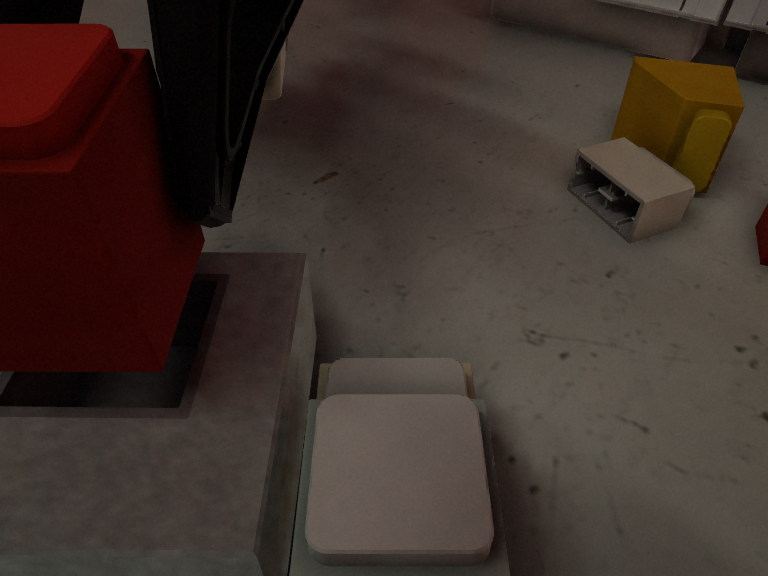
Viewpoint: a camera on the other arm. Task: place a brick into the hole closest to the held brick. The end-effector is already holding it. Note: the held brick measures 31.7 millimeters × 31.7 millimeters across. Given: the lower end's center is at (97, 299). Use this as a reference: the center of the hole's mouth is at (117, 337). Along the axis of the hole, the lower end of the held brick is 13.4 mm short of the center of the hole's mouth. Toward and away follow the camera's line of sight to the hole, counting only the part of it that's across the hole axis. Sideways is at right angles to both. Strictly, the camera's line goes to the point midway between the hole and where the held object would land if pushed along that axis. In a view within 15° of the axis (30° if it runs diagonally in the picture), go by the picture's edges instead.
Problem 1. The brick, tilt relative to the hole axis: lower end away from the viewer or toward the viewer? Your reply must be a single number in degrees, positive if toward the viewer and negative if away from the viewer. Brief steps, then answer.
If it were straight, the brick would be seen about 50° from end-on
It's seen about 49° from end-on
Its tail end leans 50 - 49 = 1° toward the viewer, so its lower end points away from the viewer
So: -1
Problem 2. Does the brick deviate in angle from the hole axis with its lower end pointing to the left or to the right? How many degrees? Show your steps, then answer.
Lower end at (97, 299)
30 mm back along its center line: (23, 154)
If it were straight, that would be at (27, 150)
The difference has a component of 5.7 px to the left
At about 7.82 px/mm, that's 5.7 / 7.82 = 0.7 mm
Its tail end leans asin(0.7 / 30) = 1° that way, so its lower end points to the right
So: Right, 1 degree
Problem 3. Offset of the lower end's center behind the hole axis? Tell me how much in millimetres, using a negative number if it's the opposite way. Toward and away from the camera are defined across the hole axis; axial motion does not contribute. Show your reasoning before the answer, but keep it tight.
Lower end at (97, 299), hole at (117, 337)
Gap along the axis ≈ 13.4 mm
Pushed straight in, it lands at (120, 349)
Its miss has a component of 11.9 px toward the viewer
Scale that way ≈ 3.58 px/mm
Offset = 11.9 / 3.58 = 3.3 mm
So: -3.3
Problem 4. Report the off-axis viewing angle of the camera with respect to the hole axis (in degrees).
47 degrees
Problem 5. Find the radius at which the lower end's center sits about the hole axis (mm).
3.4 mm
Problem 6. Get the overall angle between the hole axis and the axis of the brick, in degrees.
2 degrees
